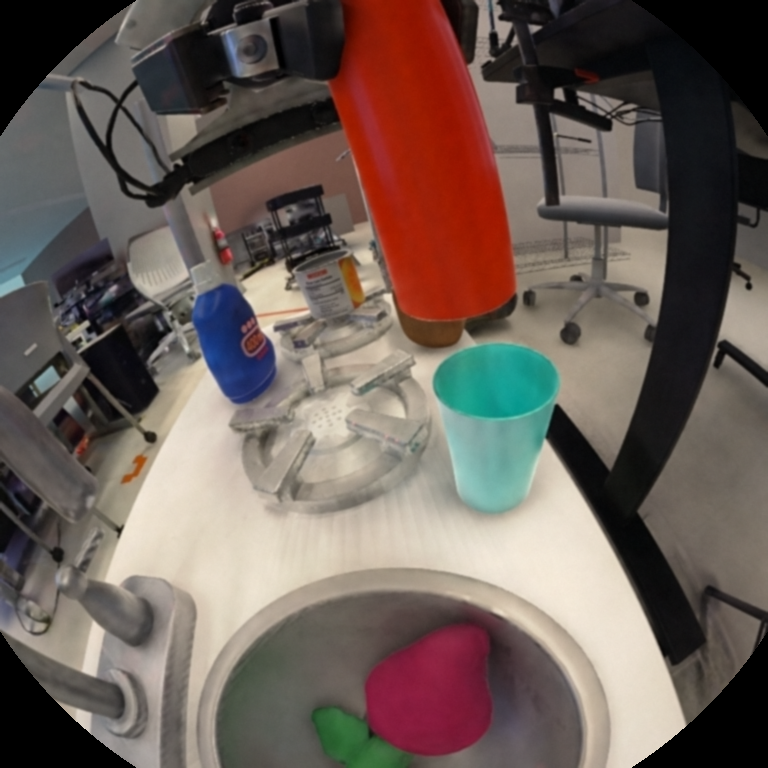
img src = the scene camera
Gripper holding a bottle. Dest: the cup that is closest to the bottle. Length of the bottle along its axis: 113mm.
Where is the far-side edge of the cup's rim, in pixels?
(492, 343)

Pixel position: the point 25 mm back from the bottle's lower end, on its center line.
(439, 211)

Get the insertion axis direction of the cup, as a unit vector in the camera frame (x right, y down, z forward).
[0.22, 0.80, 0.56]

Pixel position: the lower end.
(457, 293)

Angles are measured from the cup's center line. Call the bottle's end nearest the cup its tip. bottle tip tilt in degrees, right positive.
3

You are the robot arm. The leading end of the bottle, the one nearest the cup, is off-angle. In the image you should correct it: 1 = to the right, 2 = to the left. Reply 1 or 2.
2

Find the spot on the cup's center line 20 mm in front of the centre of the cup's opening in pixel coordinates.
(494, 326)

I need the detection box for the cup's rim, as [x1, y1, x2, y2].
[435, 344, 557, 417]

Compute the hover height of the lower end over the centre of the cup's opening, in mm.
35.9

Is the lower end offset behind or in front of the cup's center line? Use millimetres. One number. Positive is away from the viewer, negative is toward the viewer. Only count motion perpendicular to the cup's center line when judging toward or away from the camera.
-7.8

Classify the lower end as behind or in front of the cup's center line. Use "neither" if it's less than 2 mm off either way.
In front

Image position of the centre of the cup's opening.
(496, 375)

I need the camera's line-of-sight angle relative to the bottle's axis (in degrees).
67

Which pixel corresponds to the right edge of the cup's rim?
(556, 372)

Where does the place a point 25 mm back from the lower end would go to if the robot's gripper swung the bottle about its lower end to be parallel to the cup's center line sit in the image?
(444, 209)

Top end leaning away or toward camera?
toward

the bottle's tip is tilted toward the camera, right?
no

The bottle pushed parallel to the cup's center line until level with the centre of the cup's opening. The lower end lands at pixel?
(467, 389)

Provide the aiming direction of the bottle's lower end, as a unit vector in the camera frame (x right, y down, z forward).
[0.28, 0.76, 0.59]
